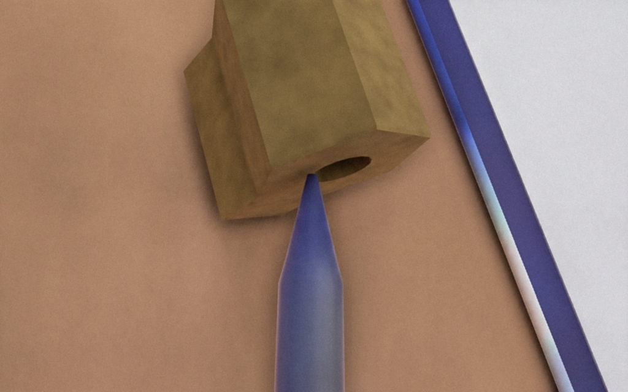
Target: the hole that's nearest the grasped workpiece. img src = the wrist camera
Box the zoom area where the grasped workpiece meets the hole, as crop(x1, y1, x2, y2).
crop(110, 72, 430, 392)
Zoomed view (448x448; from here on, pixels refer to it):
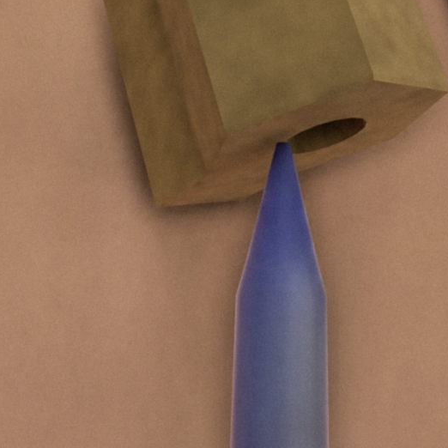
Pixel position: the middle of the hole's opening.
[323, 136]
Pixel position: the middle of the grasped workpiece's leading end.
[283, 143]
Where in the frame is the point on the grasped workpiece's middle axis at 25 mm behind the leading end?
[280, 391]
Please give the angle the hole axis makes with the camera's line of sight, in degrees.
75°
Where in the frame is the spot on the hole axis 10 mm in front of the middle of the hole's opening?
[350, 219]
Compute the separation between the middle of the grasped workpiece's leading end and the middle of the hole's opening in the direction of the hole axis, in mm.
0.9 mm
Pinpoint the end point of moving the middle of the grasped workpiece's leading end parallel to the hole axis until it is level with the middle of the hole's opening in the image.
[280, 135]
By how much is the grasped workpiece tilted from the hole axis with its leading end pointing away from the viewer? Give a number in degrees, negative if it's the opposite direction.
0
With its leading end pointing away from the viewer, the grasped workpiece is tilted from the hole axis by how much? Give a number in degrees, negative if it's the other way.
0
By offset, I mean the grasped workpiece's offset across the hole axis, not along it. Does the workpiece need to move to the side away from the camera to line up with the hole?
Yes
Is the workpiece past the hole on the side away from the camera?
No
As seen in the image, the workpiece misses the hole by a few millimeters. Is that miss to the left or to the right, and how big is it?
To the left, 4.4 mm
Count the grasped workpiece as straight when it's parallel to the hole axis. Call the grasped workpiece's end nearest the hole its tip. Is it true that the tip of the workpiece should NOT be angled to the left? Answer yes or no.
no
